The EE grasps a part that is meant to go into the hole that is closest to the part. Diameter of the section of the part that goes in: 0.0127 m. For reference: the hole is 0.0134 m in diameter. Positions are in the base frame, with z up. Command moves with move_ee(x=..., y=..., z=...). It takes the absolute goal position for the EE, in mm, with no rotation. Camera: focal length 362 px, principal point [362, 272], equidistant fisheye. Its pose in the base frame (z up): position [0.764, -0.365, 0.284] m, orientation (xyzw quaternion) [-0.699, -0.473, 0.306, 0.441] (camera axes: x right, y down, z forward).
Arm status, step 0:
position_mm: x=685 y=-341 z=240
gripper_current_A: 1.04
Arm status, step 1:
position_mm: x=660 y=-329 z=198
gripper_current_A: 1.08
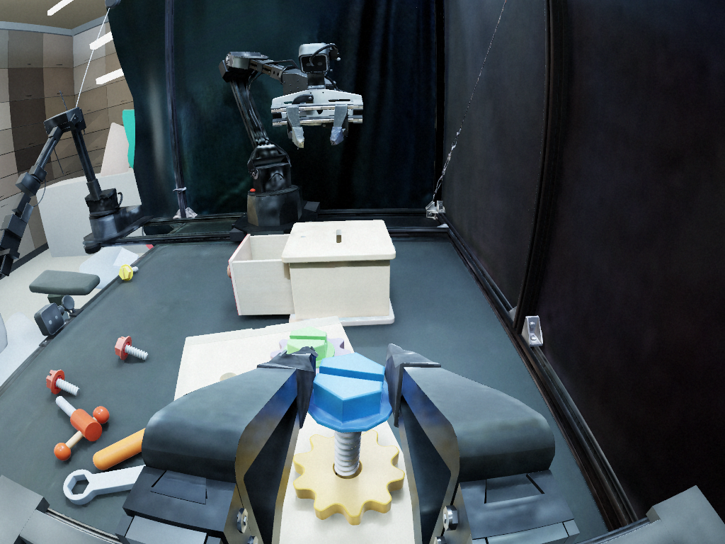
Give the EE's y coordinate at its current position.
-329 mm

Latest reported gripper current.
1.08 A

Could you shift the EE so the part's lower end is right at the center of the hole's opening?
move_ee(x=659, y=-328, z=197)

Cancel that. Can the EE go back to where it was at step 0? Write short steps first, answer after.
Now at x=660 y=-329 z=198
Move by x=25 y=-12 z=42
x: 660 + 25 = 685
y: -329 - 12 = -341
z: 198 + 42 = 240
Answer: move_ee(x=685, y=-341, z=240)
